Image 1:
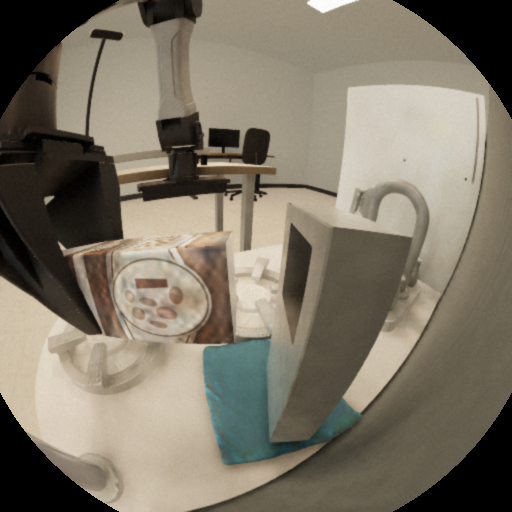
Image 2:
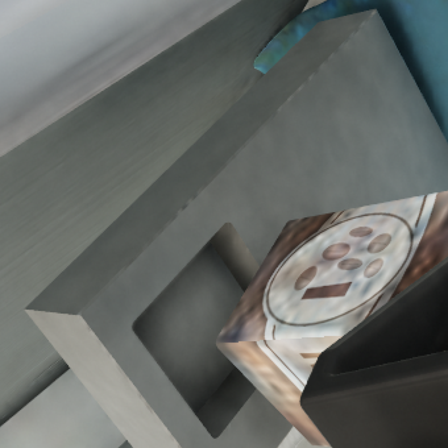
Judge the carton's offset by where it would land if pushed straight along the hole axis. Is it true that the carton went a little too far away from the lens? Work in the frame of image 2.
Yes
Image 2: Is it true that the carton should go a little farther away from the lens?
No
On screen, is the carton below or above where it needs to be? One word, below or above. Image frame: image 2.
above
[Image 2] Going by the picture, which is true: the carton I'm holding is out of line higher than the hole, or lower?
higher
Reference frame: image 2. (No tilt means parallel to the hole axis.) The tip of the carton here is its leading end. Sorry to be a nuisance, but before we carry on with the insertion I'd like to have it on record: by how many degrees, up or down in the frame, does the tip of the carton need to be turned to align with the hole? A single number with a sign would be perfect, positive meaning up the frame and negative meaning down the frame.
+7°
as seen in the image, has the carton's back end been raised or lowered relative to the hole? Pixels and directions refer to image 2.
it's been raised.
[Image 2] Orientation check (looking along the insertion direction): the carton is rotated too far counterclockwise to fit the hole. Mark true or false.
True
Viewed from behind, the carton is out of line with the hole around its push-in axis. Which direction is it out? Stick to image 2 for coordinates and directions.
Counterclockwise
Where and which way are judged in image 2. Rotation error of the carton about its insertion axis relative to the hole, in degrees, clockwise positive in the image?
-7
